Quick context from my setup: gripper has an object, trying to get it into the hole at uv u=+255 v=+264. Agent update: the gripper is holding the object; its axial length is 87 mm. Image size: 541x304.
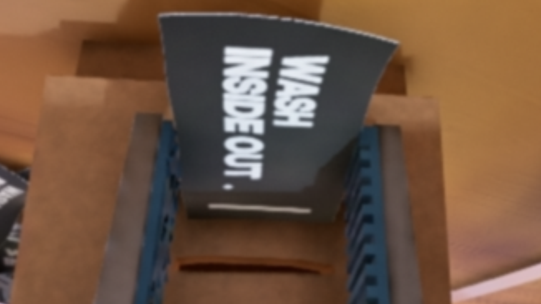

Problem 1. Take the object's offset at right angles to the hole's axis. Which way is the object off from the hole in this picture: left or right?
right
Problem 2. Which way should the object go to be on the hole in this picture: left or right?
left
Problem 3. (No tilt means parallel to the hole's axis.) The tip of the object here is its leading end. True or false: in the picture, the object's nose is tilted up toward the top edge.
False
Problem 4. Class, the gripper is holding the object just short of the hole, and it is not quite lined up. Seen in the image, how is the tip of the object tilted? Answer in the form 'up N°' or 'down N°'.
down 14°
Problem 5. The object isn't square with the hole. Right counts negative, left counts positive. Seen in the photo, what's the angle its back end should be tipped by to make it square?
-2°
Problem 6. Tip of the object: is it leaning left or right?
Right.
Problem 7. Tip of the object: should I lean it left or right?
Left.
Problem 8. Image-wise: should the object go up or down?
Down
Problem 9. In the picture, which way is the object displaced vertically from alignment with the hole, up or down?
Up
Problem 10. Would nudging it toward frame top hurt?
Yes
